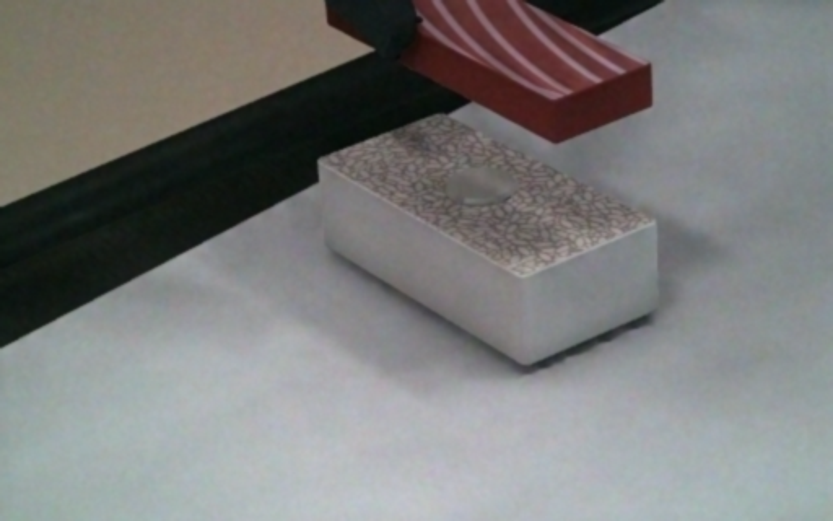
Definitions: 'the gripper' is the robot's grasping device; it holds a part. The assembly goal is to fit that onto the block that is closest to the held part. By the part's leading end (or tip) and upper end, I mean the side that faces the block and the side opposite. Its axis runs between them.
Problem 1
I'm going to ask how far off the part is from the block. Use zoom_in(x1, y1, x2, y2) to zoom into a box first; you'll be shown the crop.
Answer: zoom_in(200, 0, 690, 490)
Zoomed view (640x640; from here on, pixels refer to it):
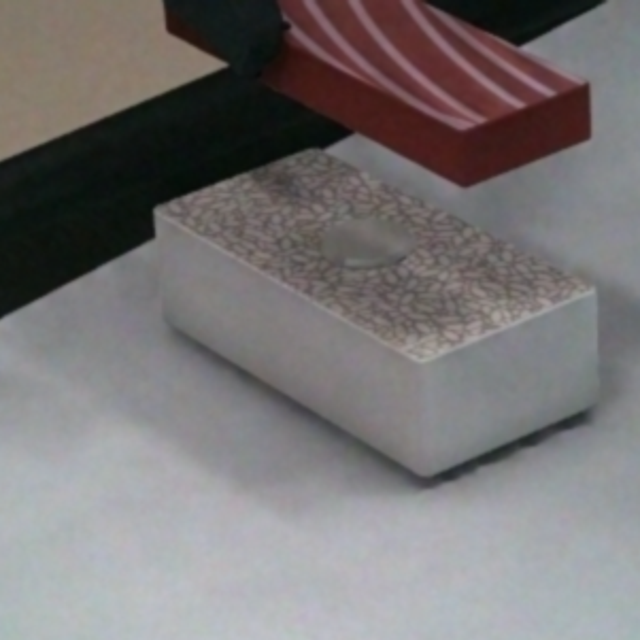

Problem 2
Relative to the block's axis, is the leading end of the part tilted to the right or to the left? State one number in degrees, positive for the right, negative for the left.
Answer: 0

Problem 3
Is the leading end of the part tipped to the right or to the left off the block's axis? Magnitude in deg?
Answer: 0°

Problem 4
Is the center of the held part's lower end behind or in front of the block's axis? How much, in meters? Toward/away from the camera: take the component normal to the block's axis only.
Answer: in front, 0.0034 m

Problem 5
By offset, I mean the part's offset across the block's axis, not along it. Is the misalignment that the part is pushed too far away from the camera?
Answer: No

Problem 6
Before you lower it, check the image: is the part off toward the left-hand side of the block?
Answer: No

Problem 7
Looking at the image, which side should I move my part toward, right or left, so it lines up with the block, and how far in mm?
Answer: Left, 1.8 mm

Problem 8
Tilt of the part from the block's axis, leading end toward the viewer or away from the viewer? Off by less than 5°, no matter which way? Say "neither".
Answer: neither

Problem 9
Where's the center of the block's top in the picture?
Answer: (366, 238)

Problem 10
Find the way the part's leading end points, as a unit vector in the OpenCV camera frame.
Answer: [0.06, 0.87, 0.49]

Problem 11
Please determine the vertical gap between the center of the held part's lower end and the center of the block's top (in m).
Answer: 0.0284 m

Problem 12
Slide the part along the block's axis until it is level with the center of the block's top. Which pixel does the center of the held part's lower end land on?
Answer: (378, 247)

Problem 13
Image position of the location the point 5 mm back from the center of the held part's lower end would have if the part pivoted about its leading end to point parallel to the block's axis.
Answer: (369, 54)
